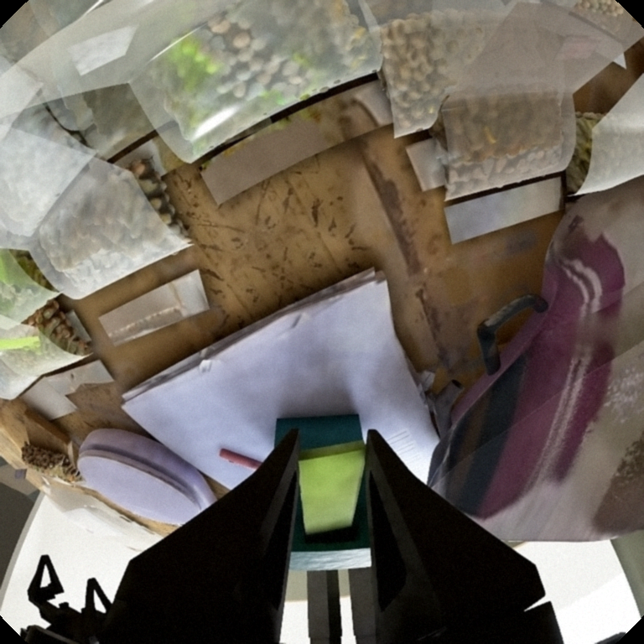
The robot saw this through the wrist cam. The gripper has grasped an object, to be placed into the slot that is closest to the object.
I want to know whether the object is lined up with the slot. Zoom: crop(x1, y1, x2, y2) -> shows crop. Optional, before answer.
crop(250, 420, 400, 570)
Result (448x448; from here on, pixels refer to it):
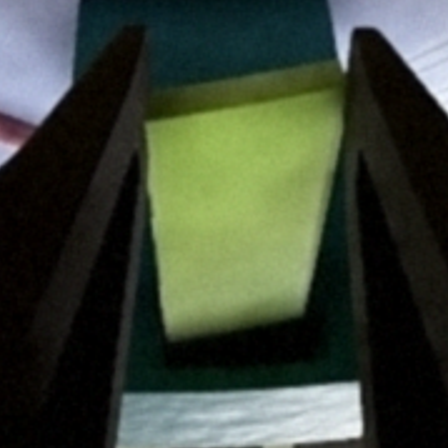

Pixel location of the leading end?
(233, 319)

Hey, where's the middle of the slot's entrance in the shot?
(243, 341)

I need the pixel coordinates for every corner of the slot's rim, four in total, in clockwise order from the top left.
(157, 319), (325, 310), (331, 360), (157, 369)

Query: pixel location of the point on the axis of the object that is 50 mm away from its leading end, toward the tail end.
(240, 194)

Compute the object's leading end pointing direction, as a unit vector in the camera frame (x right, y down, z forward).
[0.00, 0.87, 0.49]

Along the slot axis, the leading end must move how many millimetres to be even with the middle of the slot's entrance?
0.8 mm

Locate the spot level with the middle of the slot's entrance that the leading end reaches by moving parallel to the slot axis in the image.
(233, 320)

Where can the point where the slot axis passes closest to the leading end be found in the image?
(243, 340)

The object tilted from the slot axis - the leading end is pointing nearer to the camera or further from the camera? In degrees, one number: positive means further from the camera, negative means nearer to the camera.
-1

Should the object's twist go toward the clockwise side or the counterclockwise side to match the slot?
clockwise

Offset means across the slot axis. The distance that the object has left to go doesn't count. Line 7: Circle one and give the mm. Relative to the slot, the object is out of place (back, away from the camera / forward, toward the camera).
Back, away from the camera, 4.4 mm

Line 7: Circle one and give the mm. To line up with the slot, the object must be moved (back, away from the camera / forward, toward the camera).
Forward, toward the camera, 4.4 mm

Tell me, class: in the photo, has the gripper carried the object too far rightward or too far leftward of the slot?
It has carried it too far leftward.

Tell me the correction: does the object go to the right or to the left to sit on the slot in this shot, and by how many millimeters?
To the right, 1.9 millimeters

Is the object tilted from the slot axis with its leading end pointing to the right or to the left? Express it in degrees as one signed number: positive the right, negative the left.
-1

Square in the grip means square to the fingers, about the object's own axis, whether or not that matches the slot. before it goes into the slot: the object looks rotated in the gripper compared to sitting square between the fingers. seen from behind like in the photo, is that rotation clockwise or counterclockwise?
counterclockwise

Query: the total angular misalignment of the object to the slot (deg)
1 deg
